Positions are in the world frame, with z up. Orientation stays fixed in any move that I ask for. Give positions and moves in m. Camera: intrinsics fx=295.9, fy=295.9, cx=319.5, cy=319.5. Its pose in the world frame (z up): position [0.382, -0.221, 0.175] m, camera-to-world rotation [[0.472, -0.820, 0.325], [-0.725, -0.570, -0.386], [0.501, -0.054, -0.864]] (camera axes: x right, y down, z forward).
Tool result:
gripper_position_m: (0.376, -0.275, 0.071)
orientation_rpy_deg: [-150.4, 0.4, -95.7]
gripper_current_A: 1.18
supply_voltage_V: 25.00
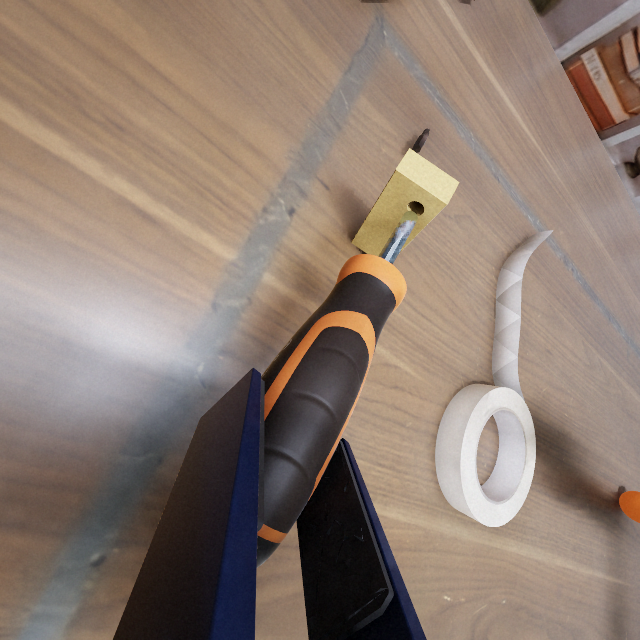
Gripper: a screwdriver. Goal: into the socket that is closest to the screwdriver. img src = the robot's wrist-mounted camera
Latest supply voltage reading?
25.00 V
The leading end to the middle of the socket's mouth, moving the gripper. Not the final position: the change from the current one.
(0.005, 0.001, 0.002)
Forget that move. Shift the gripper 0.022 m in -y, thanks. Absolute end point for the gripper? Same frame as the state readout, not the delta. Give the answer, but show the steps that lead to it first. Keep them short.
Now at (0.376, -0.275, 0.071)
Move by (0.000, -0.022, 0.000)
x: 0.376 + 0.000 = 0.376
y: -0.275 - 0.022 = -0.297
z: 0.071 + 0.000 = 0.071
So: (0.376, -0.297, 0.071)
